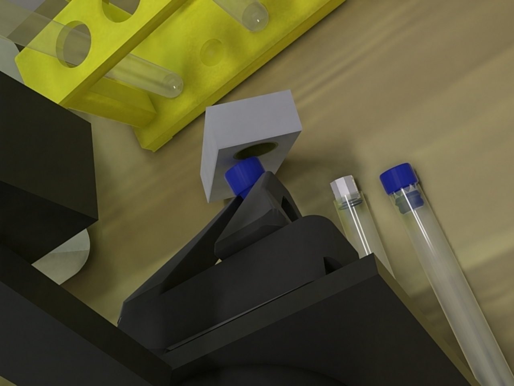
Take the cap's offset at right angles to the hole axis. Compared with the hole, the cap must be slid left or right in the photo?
Right
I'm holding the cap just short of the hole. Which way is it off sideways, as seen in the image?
Left.
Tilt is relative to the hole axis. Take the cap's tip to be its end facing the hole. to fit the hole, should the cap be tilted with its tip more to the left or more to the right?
right
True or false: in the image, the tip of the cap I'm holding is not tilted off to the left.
False
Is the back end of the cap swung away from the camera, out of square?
Yes
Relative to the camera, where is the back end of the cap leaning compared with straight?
Away from the camera
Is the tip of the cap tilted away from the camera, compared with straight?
No
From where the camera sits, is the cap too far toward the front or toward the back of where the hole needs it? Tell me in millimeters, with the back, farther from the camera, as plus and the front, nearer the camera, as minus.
+5.2 mm
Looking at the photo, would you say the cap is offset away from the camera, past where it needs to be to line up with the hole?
Yes
